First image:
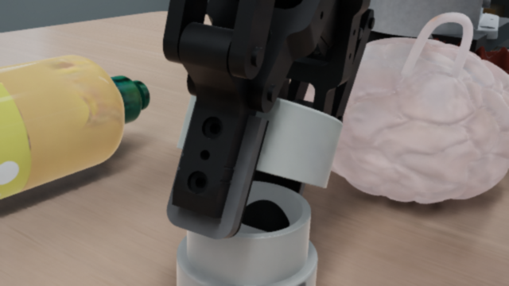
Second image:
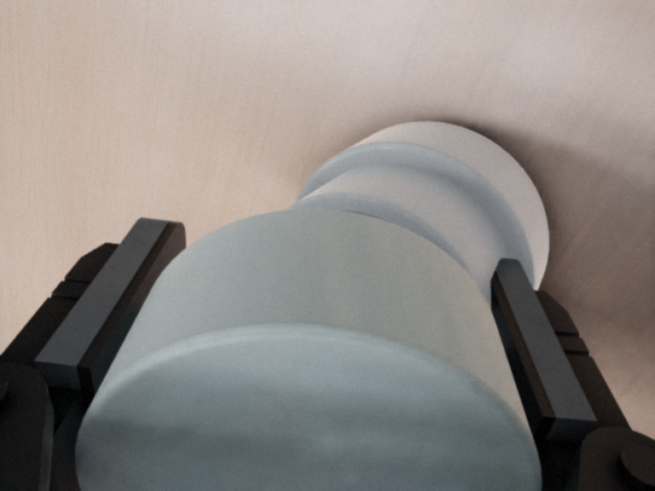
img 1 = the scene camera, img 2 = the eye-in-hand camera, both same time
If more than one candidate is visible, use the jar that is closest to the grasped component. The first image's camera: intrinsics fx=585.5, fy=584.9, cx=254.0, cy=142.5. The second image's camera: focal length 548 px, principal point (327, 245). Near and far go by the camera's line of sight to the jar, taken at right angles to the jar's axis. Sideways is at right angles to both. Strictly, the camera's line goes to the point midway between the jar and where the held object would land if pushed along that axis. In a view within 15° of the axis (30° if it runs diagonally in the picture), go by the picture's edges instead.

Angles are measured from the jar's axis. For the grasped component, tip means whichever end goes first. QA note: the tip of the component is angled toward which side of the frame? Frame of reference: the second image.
Left
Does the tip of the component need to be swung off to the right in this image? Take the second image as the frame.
Yes.
